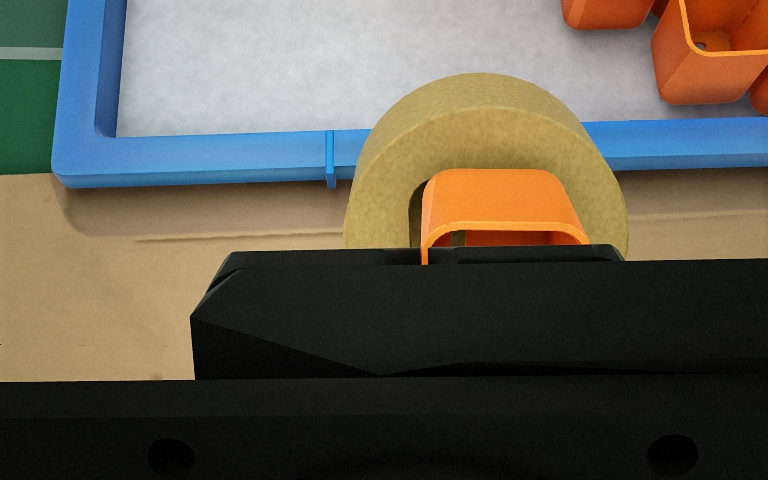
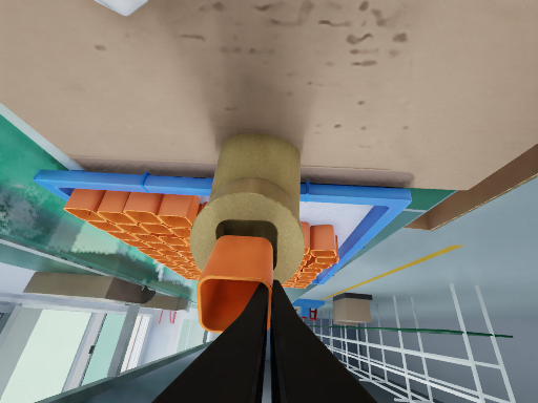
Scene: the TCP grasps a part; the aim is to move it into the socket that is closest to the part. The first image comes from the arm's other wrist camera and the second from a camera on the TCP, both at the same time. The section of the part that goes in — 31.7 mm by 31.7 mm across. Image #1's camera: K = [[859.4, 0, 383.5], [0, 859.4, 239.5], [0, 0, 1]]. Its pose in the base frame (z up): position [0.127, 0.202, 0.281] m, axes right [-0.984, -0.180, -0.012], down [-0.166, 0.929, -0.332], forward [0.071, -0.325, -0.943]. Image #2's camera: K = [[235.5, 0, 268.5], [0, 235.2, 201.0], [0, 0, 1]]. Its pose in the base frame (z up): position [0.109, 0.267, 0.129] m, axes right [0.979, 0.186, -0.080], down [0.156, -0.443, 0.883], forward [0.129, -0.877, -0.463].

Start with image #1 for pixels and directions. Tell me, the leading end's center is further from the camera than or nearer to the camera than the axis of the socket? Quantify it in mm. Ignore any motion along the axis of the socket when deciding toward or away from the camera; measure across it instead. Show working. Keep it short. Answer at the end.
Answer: Image #1: leading end at [491, 232], socket at [484, 246]
Image #2: leading end at [244, 259], socket at [246, 247]
Let g be the gap along the axis, d the offset away from image #1's camera, and s the offset to the right in image #1
s ≈ 2.1 mm
In image #1 it looks -2.7 mm out along the axis: 0.4 g + 0.92 d - 0.01 s = -2.7
In image #2 it looks 6.6 mm out along the axis: 0.53 g - 0.8 d + 0.3 s = 6.6
Solving: g = 4.1 mm, d = -4.7 mm
Answer: nearer, 4.7 mm
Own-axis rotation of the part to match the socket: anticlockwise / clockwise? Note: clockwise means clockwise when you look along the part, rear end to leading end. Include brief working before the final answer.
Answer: Across its leading end, its midline runs from [422, 232] to [560, 233]
Matched to the socket, that would run from [422, 234] to [560, 230]
So it's rolled about 2° clockwise
Answer: anticlockwise
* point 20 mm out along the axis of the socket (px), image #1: [491, 283]
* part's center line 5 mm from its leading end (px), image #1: [493, 241]
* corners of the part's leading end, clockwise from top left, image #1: [423, 166], [565, 167], [556, 295], [422, 293]
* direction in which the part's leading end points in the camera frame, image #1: [0.05, -0.38, 0.93]
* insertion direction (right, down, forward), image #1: [0.04, -0.39, 0.92]
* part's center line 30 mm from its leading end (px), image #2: [236, 298]
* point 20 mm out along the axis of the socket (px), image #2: [242, 269]
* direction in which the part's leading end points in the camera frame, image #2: [0.02, -0.36, 0.93]
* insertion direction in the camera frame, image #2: [0.02, -0.34, 0.94]
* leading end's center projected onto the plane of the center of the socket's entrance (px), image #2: [244, 255]
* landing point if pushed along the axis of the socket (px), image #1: [490, 225]
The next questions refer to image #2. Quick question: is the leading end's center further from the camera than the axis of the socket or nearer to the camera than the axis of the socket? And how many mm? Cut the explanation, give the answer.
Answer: further, 5.2 mm
